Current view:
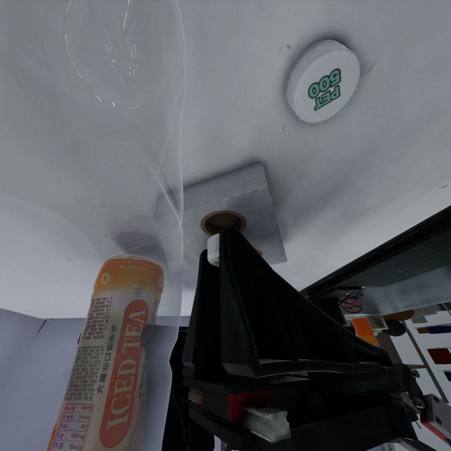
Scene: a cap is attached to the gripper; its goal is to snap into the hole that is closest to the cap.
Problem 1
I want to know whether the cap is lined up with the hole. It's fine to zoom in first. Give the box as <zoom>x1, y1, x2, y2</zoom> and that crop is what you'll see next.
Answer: <zoom>170, 180, 270, 280</zoom>
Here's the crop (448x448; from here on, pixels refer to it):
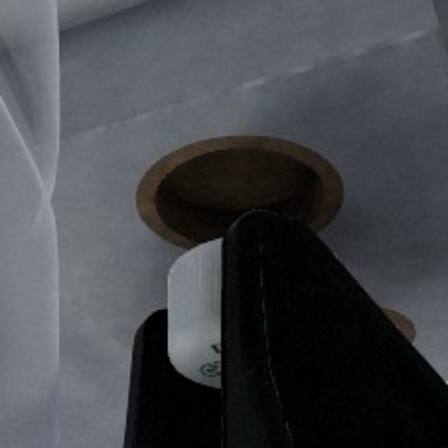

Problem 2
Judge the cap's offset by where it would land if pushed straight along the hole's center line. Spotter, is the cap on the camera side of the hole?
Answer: No

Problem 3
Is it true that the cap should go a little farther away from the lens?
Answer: No

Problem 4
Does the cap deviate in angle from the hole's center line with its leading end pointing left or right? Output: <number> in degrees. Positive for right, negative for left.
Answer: 1

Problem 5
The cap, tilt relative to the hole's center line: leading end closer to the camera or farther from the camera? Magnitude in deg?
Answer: Closer, 2°
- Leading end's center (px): [256, 278]
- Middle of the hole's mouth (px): [240, 202]
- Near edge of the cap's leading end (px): [254, 232]
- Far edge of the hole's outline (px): [243, 247]
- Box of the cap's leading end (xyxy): [168, 232, 343, 316]
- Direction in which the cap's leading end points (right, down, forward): [-0.03, -0.83, 0.55]
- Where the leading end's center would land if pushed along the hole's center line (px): [251, 204]
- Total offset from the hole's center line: 2 mm
